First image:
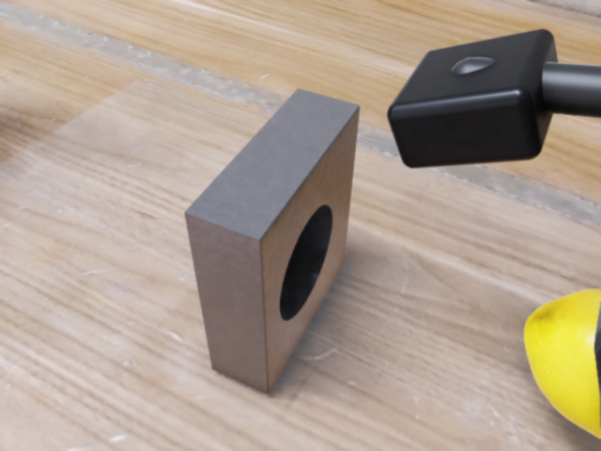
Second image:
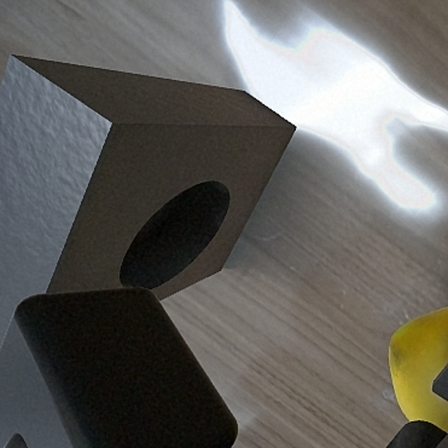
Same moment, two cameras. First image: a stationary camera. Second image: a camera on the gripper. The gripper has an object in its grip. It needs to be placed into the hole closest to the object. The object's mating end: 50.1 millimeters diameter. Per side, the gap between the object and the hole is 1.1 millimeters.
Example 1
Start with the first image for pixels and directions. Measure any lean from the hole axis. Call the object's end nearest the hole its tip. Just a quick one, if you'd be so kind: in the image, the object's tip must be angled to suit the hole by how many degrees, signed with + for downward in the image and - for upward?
+7.2°

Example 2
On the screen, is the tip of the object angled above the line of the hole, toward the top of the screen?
Yes

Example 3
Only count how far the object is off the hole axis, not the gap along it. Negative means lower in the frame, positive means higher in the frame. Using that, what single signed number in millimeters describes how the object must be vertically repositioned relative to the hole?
-8.7 mm

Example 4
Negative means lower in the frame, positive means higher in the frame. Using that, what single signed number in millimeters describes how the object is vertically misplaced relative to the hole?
+8.7 mm

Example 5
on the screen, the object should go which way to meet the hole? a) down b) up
a

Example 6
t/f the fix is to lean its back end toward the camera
true

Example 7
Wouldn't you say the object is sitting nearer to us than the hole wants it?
No

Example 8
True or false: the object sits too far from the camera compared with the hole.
True

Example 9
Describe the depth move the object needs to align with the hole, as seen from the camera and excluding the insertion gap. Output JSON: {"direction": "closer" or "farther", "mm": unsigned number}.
{"direction": "closer", "mm": 10.8}
